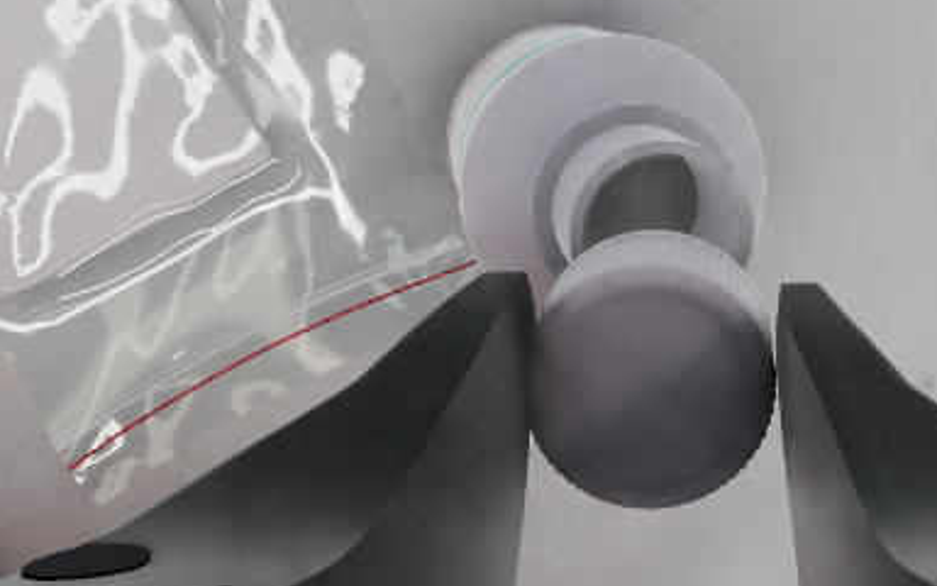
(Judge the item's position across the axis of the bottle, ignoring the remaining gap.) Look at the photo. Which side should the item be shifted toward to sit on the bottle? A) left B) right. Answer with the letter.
B

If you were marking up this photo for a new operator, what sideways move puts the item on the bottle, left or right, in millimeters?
Right, 1.8 mm

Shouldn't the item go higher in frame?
Yes

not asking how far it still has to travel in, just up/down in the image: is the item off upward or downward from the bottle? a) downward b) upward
a

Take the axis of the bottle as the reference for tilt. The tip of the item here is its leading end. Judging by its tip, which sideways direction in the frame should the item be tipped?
Left

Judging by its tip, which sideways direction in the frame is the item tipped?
Right

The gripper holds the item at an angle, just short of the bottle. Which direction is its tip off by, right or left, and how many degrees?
Right, 12 degrees
